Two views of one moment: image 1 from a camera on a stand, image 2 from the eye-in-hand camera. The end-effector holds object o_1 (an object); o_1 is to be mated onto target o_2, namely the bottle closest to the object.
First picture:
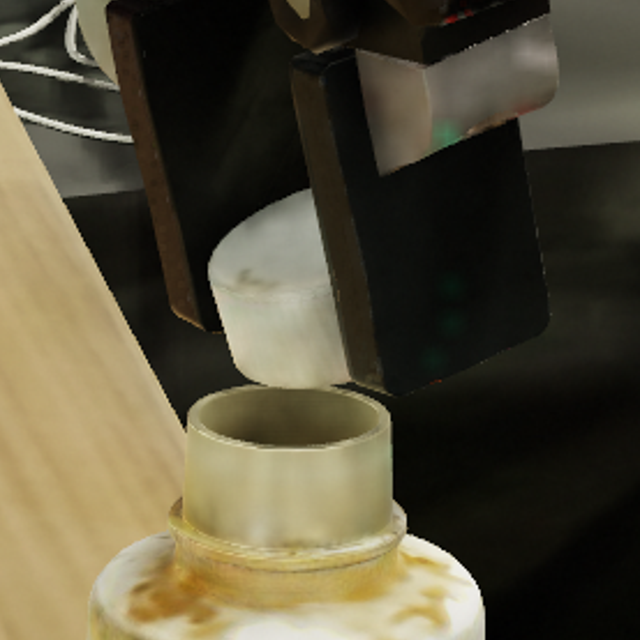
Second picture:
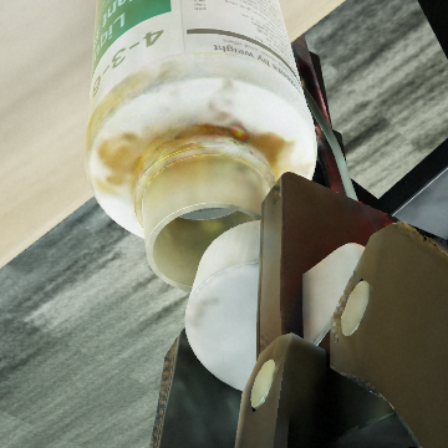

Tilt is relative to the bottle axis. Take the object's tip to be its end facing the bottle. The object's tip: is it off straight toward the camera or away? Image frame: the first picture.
Away, by 9°.
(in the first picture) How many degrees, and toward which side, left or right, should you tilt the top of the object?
17 degrees, right
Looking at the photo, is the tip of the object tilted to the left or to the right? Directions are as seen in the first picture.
To the right.
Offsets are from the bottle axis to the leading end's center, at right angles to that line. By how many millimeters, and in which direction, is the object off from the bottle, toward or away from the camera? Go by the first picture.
8.1 mm away from the camera
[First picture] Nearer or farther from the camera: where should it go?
nearer
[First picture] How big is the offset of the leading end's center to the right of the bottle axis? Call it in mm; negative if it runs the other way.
7.0
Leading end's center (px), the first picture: [356, 324]
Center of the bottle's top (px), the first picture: [288, 414]
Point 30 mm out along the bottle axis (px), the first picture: [291, 137]
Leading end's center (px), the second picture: [280, 288]
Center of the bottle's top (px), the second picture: [211, 250]
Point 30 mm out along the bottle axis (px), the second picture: [228, 410]
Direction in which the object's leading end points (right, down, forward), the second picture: [0.15, -0.48, 0.87]
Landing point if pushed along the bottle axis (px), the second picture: [274, 254]
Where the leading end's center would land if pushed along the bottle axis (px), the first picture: [355, 390]
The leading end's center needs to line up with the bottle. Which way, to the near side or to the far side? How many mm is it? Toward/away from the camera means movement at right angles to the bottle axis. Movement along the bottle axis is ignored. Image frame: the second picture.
Near side, 3.2 mm
